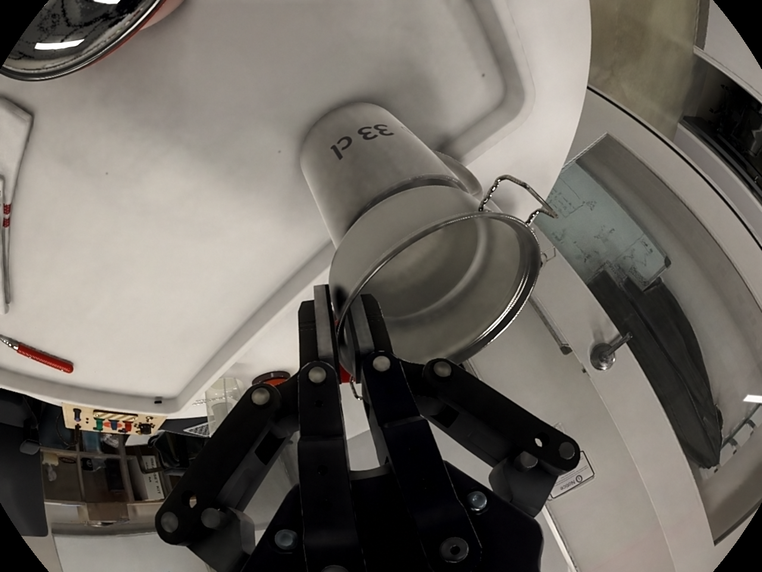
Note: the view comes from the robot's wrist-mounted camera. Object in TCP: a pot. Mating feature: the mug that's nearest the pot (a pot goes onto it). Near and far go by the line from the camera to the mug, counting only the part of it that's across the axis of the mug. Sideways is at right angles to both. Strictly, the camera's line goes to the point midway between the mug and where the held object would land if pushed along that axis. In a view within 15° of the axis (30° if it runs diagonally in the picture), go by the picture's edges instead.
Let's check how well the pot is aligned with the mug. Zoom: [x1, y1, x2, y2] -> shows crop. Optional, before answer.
[180, 70, 490, 380]
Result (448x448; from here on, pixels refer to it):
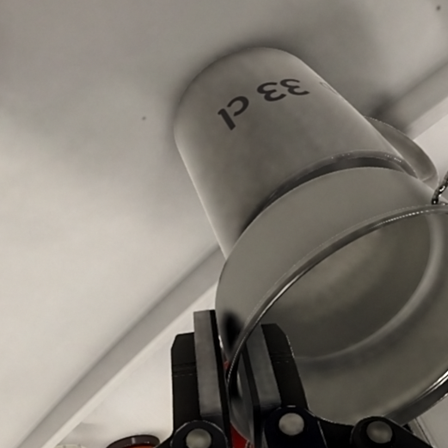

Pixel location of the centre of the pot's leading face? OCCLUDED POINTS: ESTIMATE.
[337, 279]

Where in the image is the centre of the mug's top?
[333, 240]

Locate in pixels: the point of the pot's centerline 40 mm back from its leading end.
[394, 362]

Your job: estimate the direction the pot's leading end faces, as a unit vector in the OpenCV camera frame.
[-0.35, -0.65, 0.68]

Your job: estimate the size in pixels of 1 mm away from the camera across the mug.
1.5

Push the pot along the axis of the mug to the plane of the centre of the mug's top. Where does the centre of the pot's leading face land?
[314, 242]

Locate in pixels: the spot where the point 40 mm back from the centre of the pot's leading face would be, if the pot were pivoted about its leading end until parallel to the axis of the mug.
[394, 375]

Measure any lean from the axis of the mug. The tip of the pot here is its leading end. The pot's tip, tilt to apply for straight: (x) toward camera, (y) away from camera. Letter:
x

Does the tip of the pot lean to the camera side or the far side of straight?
It leans to the far side, by 12°.

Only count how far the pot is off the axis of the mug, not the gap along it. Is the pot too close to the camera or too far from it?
Too close

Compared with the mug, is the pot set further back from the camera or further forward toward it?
Further forward
